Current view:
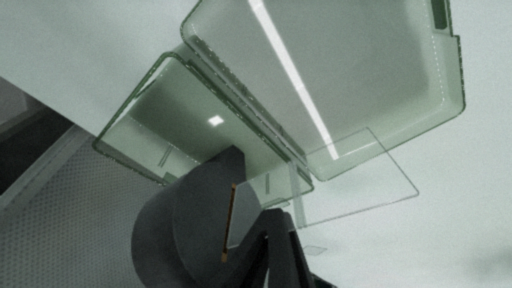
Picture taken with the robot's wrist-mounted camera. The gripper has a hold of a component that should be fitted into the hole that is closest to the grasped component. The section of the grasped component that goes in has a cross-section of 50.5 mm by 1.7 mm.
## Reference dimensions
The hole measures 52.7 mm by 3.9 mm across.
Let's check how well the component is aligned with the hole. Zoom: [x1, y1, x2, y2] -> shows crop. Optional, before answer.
[170, 18, 440, 288]
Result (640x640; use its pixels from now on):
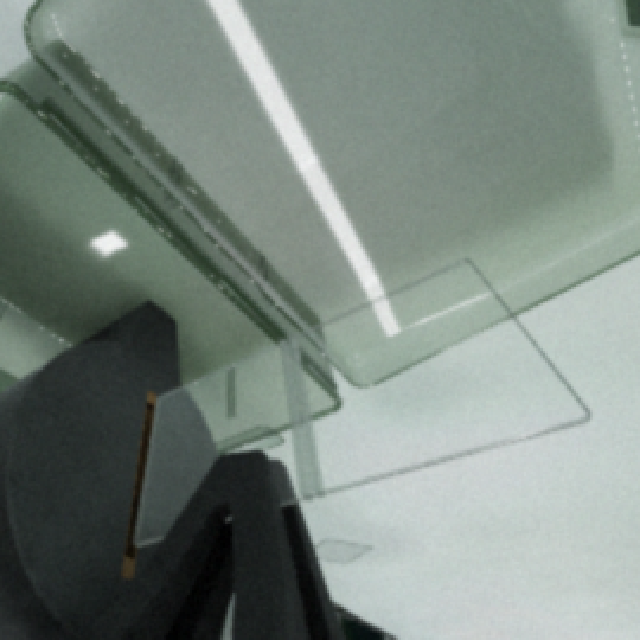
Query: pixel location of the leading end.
[148, 461]
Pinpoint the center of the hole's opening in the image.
[141, 470]
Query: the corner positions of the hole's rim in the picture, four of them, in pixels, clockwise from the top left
[147, 401], [154, 406], [134, 558], [125, 555]
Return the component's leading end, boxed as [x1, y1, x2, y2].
[132, 397, 159, 547]
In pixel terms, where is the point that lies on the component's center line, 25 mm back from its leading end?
[211, 437]
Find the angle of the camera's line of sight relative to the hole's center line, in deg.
46.7
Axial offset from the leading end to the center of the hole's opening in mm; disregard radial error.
9.0 mm
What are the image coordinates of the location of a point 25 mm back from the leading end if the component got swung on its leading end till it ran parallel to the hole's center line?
[208, 437]
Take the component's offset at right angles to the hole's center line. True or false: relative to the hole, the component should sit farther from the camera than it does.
True
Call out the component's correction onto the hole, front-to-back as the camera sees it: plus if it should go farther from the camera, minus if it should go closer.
+5.8 mm
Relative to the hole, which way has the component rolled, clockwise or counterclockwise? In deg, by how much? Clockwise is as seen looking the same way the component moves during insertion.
4.0 degrees clockwise
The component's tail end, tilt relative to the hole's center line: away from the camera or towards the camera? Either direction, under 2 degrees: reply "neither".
Away
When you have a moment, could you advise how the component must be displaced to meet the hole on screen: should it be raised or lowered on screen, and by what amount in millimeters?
Lowered, 1.9 mm
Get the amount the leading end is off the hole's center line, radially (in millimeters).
6.1
